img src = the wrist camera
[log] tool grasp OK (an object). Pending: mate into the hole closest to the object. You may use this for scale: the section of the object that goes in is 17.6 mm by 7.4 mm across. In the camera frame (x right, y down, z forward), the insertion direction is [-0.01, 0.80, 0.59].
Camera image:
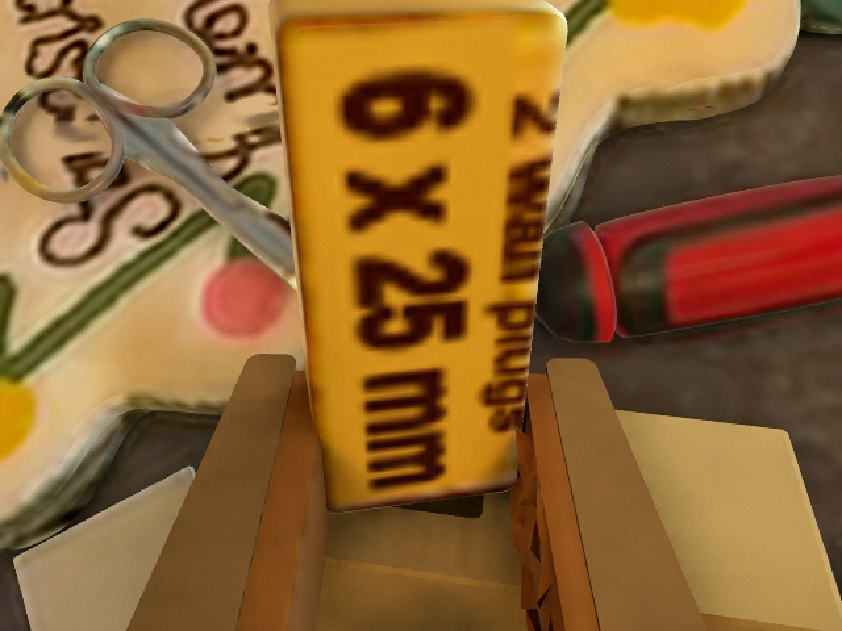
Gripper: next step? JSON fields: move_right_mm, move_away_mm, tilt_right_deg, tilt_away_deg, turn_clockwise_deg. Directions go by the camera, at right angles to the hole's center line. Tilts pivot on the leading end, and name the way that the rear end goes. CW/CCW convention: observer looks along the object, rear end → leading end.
{"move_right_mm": -2.3, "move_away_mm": 3.7, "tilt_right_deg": 0, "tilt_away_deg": 0, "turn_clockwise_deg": 20}
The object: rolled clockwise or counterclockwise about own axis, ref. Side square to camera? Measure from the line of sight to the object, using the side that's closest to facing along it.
Counterclockwise
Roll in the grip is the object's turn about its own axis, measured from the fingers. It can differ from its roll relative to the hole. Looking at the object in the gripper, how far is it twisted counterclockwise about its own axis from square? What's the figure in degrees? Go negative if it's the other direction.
11
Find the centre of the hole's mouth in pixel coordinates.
(388, 470)
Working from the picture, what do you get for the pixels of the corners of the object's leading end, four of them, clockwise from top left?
(313, 458), (495, 436), (517, 493), (320, 521)
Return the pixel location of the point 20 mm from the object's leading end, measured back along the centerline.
(416, 295)
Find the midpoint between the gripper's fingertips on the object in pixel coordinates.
(420, 419)
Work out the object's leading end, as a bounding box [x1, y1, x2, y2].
[313, 436, 517, 521]
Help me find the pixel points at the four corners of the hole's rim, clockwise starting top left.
(306, 426), (490, 449), (481, 519), (280, 492)
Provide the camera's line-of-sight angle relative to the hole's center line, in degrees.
42
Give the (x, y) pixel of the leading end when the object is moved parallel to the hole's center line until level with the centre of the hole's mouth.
(413, 499)
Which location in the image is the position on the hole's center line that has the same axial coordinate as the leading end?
(388, 446)
